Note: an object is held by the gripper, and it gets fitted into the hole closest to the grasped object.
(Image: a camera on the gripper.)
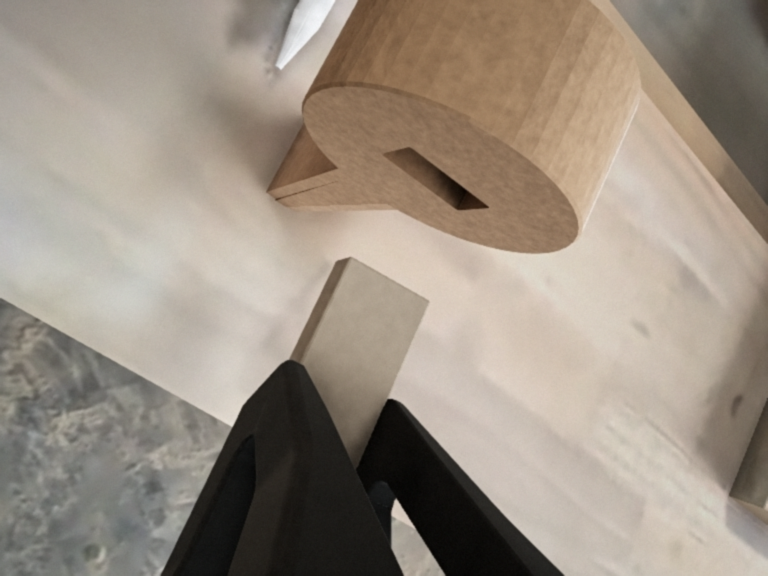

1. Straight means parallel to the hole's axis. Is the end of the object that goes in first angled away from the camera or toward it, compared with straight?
away
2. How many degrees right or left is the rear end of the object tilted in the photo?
2° right.
